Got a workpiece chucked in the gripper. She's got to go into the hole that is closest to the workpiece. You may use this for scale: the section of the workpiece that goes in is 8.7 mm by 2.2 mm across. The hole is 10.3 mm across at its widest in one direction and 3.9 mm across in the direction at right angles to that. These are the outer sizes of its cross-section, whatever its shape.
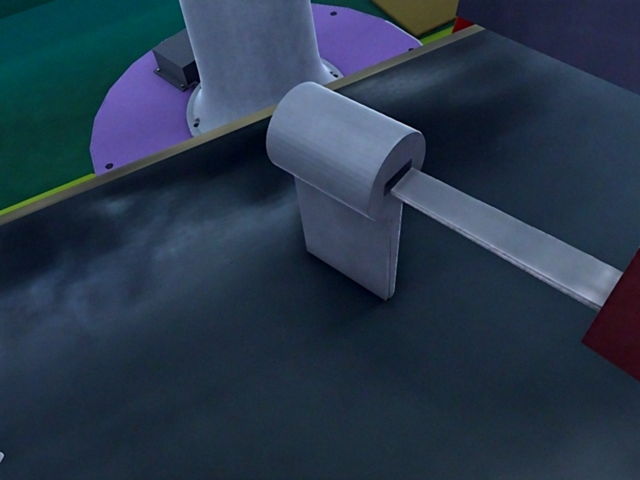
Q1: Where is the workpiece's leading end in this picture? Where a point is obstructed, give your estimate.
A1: (401, 180)
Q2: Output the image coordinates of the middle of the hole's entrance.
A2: (398, 177)
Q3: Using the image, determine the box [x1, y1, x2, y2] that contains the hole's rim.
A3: [385, 159, 410, 195]
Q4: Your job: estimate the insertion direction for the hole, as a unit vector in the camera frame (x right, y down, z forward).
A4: [-0.76, -0.47, 0.45]
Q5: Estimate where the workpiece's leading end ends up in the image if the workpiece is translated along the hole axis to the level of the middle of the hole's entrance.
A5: (396, 178)
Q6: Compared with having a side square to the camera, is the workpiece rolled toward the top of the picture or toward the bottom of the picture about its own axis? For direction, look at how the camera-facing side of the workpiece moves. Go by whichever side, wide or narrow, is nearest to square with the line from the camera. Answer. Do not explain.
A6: up
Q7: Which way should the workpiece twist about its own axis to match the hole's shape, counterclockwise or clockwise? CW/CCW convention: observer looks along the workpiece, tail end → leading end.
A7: clockwise
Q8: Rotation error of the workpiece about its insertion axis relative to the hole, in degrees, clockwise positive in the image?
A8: -11
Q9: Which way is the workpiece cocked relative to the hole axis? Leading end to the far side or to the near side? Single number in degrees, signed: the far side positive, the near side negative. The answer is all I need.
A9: 5
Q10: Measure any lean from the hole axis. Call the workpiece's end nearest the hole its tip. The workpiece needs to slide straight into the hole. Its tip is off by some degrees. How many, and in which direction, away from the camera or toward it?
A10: 5 degrees, away from the camera.
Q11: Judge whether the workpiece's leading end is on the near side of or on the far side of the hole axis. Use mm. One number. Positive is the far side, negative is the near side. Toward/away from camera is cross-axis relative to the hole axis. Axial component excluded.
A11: -0.5
